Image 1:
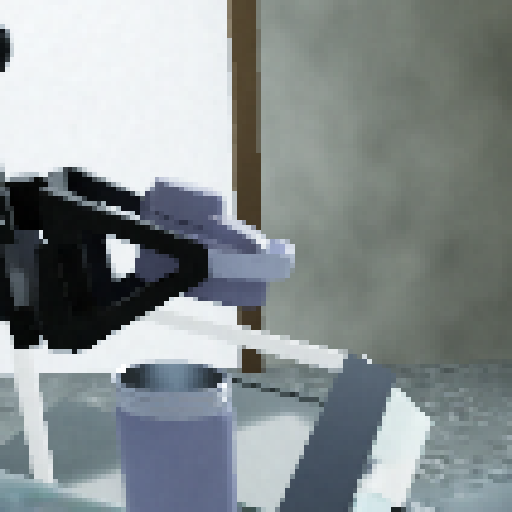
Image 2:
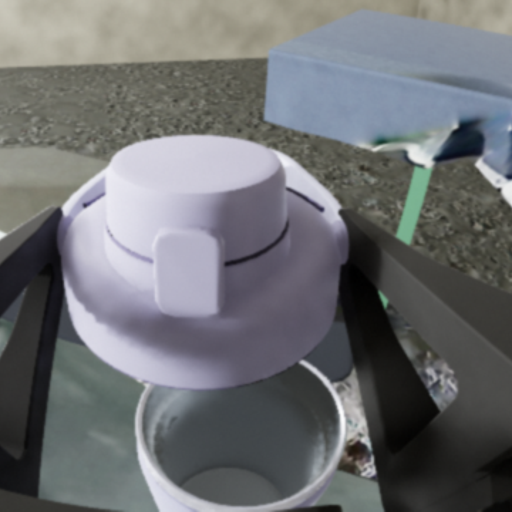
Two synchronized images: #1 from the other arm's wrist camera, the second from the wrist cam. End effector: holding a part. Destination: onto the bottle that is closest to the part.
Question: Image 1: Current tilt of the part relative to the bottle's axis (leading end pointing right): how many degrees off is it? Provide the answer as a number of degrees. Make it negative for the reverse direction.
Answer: -10.3
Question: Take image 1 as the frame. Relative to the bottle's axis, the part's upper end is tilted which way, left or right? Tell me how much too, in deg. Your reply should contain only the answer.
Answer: right, 10.3°
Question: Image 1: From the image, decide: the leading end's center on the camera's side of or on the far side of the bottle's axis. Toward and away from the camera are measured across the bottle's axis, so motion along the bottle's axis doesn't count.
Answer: far side
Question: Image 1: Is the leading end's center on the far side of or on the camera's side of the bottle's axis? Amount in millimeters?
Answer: far side, 10.2 mm
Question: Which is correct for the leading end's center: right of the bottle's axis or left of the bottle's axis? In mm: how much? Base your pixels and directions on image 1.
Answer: right, 19.0 mm
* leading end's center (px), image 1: x=201, y=288
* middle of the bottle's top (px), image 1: x=171, y=375
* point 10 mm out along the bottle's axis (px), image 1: x=170, y=356
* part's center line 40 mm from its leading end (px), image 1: x=210, y=201
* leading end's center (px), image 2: x=202, y=295
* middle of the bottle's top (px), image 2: x=242, y=418
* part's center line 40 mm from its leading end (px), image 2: x=198, y=158
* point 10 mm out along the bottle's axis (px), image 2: x=244, y=405
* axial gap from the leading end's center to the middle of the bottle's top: 41.4 mm
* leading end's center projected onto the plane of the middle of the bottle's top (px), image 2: x=203, y=373
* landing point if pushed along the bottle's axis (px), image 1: x=205, y=370
